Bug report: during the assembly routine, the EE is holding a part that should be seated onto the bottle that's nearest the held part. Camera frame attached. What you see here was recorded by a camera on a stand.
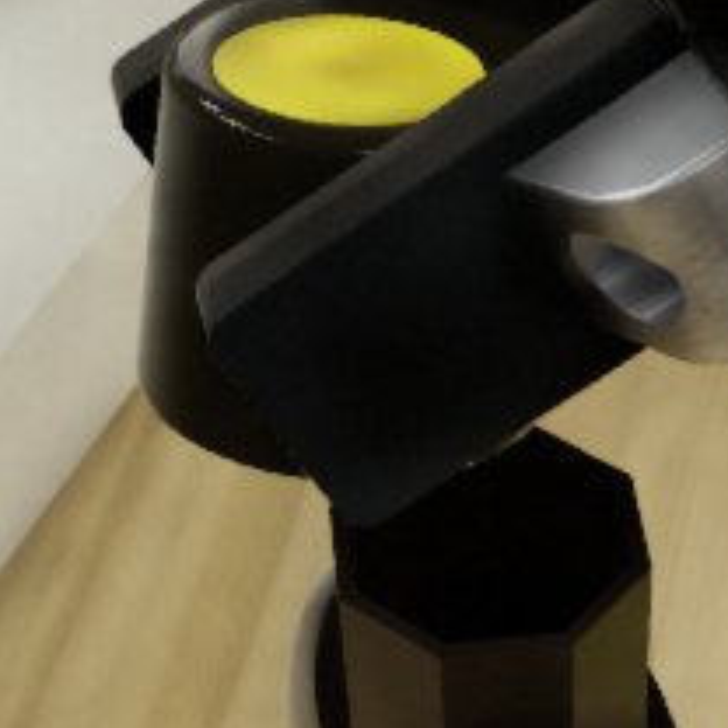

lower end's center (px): (342, 374)
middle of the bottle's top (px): (488, 536)
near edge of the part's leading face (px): (349, 485)
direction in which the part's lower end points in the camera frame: [-0.05, 0.83, 0.55]
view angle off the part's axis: 60°
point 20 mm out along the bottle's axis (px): (482, 348)
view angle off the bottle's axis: 44°
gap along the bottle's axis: 0.012 m
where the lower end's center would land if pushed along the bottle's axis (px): (351, 485)
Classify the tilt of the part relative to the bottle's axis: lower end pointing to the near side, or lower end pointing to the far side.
near side
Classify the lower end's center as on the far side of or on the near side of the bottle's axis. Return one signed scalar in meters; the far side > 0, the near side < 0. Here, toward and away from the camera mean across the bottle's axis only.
0.007
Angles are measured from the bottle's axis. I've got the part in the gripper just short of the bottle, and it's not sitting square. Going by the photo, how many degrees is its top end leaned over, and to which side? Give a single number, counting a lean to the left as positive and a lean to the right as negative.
-7°
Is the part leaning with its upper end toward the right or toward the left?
Its upper end is leaning toward the right.
